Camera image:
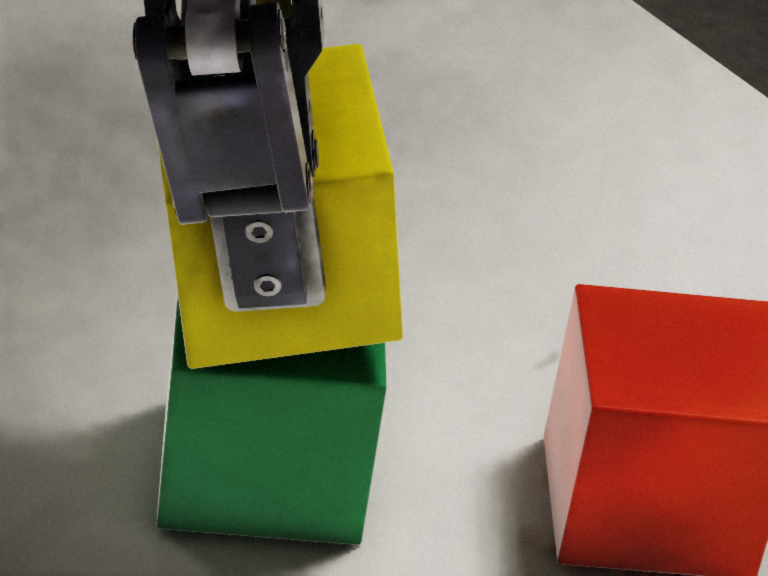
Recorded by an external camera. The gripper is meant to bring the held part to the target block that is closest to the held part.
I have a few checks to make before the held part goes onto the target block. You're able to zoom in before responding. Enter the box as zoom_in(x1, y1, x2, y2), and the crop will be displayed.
zoom_in(90, 100, 500, 510)
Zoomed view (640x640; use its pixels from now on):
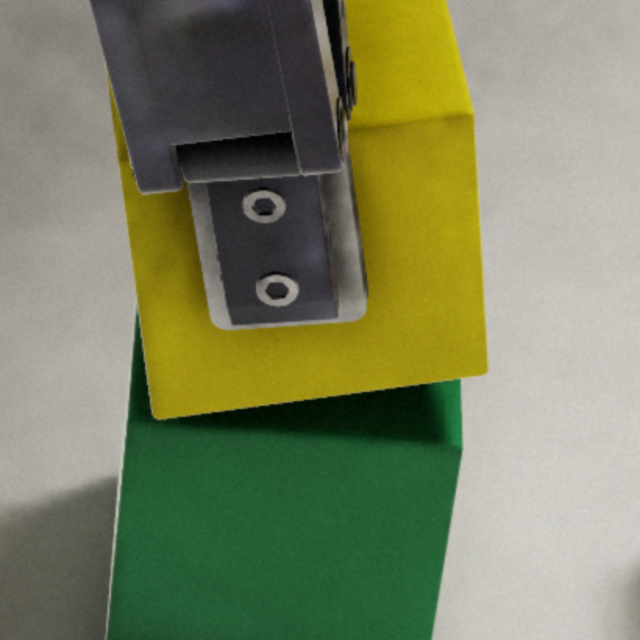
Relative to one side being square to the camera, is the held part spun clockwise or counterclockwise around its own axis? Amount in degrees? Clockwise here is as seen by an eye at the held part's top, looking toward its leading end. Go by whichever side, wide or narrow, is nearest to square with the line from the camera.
Counterclockwise, 3 deg
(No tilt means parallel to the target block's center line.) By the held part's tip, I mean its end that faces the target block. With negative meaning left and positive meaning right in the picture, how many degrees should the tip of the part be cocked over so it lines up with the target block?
-10°
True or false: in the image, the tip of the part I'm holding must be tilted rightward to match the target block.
False
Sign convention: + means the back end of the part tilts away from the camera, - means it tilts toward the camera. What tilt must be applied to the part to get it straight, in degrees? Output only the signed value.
+5
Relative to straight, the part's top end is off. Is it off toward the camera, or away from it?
toward
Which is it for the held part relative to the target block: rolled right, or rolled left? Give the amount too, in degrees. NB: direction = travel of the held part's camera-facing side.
Right, 8 deg
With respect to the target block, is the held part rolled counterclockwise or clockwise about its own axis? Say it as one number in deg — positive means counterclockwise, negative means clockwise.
8
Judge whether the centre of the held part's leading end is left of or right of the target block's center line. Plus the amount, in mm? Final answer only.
0 mm
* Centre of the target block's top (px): [298, 332]
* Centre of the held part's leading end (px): [302, 291]
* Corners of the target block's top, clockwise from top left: [141, 222], [458, 251], [465, 449], [126, 419]
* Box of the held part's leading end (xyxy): [124, 168, 490, 423]
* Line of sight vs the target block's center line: 53 deg
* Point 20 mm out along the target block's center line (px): [312, 224]
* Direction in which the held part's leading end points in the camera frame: [0.05, 0.75, 0.65]
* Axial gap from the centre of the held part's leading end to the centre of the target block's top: 8 mm
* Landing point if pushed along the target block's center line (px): [297, 331]
